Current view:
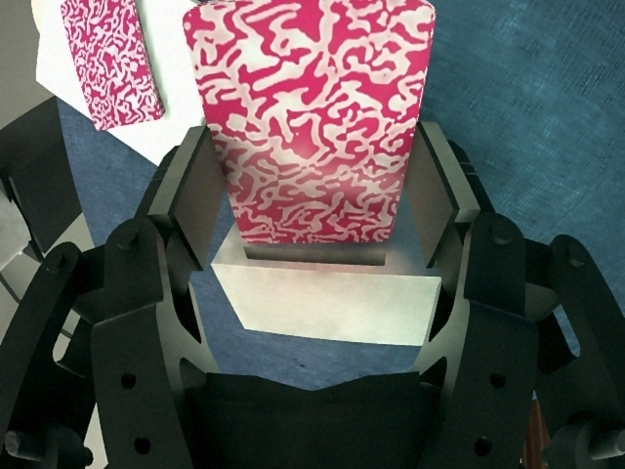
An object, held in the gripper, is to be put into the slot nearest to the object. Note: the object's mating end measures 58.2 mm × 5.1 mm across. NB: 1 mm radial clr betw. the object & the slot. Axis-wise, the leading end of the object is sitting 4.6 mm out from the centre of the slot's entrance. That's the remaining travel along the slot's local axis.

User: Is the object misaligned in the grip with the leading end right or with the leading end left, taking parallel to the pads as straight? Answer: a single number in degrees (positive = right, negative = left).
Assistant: 0

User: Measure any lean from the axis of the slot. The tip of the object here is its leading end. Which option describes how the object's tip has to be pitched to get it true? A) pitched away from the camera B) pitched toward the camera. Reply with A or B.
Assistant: B

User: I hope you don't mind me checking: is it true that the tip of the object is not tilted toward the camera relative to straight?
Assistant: Yes

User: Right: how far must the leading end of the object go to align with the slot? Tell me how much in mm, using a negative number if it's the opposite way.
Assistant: -4.1

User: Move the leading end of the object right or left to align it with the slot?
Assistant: left

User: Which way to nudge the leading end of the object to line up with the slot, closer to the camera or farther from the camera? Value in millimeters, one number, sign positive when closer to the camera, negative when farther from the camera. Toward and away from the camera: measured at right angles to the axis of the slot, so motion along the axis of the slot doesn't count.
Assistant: 3.9

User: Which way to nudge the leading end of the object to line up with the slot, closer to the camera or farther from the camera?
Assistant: closer

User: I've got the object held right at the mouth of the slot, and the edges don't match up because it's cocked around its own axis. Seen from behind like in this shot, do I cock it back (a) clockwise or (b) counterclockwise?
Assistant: a

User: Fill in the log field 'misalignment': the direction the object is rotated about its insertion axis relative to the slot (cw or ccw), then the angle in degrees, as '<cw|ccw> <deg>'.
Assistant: ccw 10

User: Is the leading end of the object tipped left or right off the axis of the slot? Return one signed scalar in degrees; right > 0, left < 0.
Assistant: -5
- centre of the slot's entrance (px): [308, 256]
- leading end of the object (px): [315, 239]
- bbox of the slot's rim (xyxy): [237, 246, 385, 266]
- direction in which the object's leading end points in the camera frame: [0.03, 0.62, 0.78]
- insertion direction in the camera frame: [0.13, 0.75, 0.65]
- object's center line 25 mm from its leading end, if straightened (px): [306, 185]
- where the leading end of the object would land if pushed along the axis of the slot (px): [317, 247]
